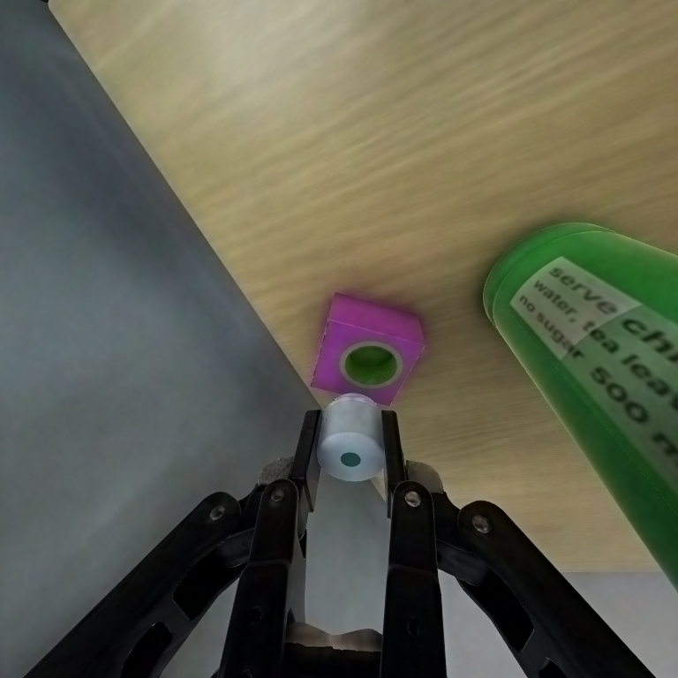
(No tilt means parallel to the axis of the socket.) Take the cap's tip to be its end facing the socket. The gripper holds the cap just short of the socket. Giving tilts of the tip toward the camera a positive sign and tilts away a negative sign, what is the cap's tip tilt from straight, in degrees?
-10°

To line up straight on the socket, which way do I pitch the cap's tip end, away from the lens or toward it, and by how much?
Toward the lens, 10°

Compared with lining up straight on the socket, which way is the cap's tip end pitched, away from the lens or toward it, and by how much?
Away from the lens, 10°

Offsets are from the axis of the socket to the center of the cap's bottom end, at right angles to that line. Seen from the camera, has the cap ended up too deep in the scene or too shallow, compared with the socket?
Too deep

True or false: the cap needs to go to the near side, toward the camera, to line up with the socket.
True

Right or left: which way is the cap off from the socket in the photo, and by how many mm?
Left, 8.4 mm
